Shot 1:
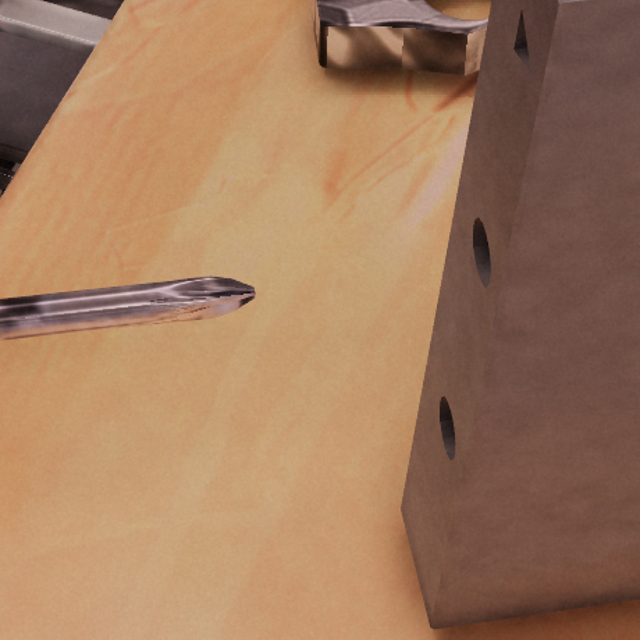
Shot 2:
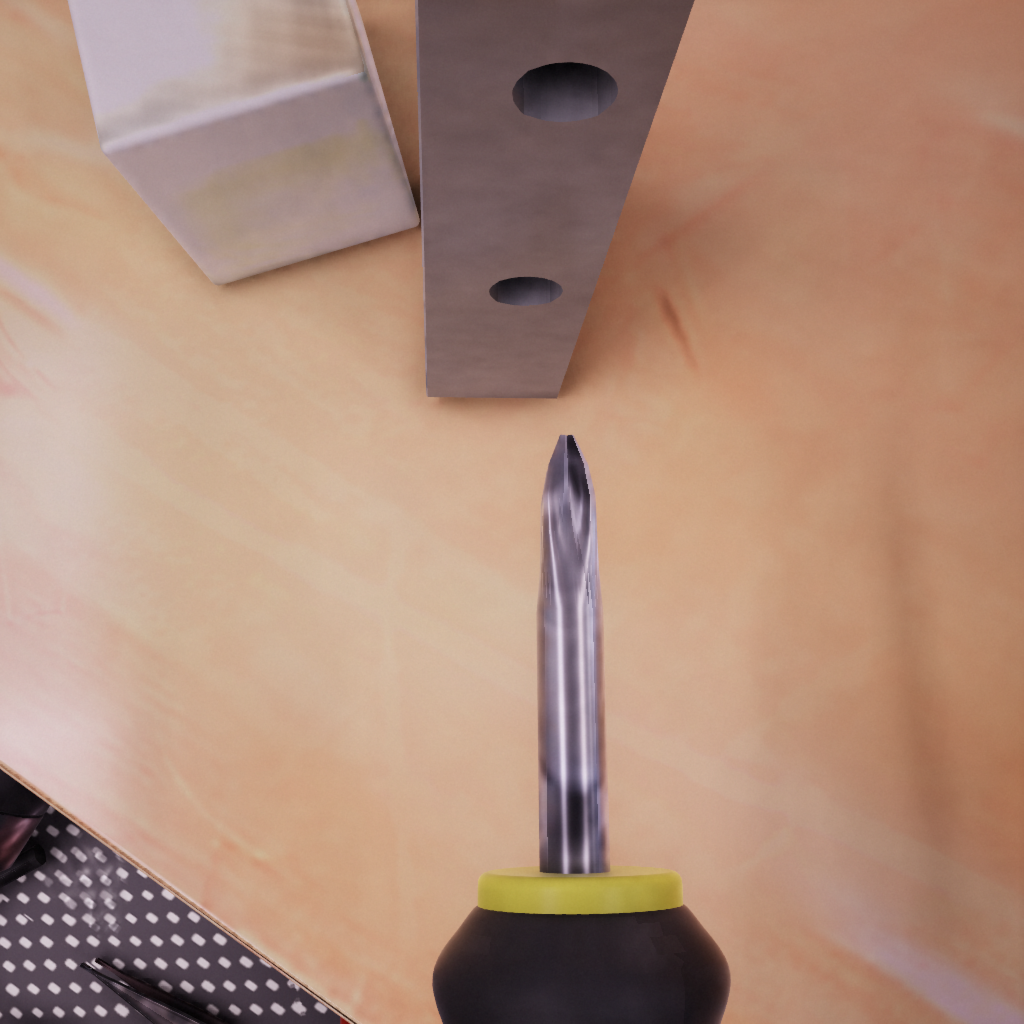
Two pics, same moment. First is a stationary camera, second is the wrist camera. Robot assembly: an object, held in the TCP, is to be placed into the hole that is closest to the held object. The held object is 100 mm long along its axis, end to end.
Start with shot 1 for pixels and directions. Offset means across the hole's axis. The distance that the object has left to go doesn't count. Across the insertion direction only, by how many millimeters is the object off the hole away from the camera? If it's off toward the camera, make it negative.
+2.3 mm
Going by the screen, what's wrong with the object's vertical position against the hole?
It's low
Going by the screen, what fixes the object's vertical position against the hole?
Bring it higher
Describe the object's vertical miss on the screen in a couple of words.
Too far down
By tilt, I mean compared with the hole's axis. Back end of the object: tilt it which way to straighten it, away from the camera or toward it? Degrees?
Away from the camera, 2°
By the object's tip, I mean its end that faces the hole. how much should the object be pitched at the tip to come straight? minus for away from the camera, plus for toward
+2°
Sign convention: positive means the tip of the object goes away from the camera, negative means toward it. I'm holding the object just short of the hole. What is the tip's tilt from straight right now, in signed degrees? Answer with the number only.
2
